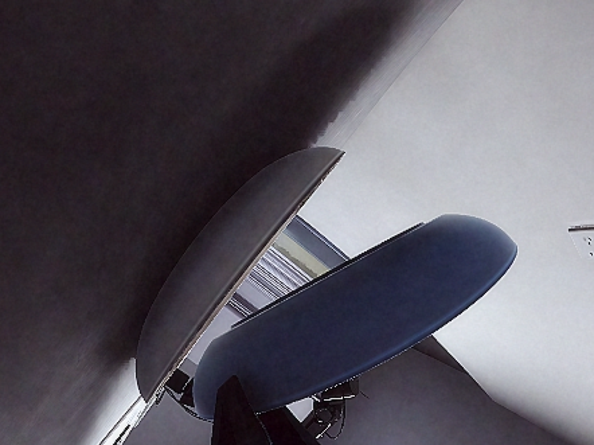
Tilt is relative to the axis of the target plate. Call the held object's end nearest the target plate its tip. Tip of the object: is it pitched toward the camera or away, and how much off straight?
Away, 8.9°
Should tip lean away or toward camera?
toward
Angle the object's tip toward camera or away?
toward
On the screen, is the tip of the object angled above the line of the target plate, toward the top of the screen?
Yes
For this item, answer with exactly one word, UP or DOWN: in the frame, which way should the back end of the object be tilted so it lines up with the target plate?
UP
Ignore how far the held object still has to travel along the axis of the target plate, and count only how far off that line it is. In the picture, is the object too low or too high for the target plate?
It's too high in the picture.
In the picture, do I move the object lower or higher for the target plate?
Move it lower in the picture.
